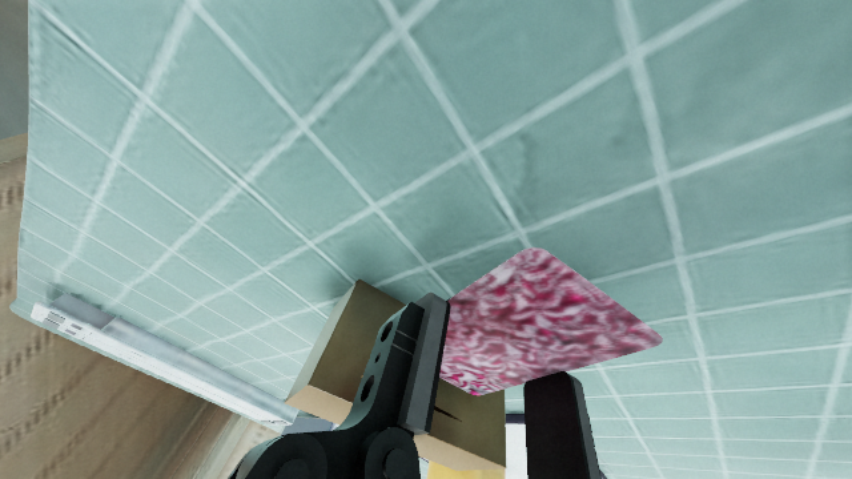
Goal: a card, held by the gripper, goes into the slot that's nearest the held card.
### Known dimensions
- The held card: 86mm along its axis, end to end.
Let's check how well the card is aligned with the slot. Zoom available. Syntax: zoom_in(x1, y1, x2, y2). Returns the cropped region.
zoom_in(270, 69, 680, 479)
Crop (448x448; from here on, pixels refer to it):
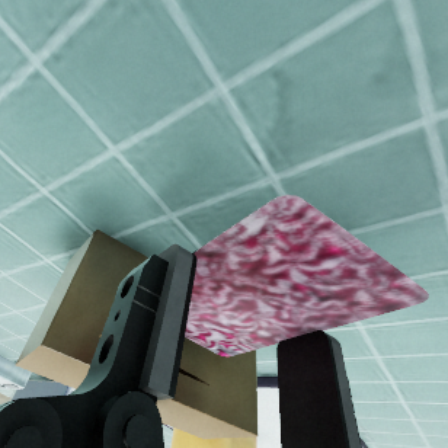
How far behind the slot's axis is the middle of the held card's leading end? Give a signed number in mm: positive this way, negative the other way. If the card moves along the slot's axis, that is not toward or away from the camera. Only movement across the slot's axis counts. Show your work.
Leading end at (173, 331), slot at (158, 360)
Gap along the axis ≈ 14.2 mm
Pushed straight in, it lands at (156, 339)
Its miss has a component of 4.0 px away from the viewer
Scale that way ≈ 1.9 px/mm
Offset = 4.0 / 1.9 = 2.1 mm
Final answer: 2.1
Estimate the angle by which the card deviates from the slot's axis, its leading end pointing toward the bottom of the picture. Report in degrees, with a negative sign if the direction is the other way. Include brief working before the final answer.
Leading end at (173, 331)
50 mm back along its center line: (260, 294)
If it were straight, that would be at (259, 293)
The difference has a component of 1.6 px toward the bottom of the picture
At about 3.37 px/mm, that's 1.6 / 3.37 = 0.5 mm
Its back end leans asin(0.5 / 50) = 1° that way, so its leading end points toward the top of the picture
Final answer: -1
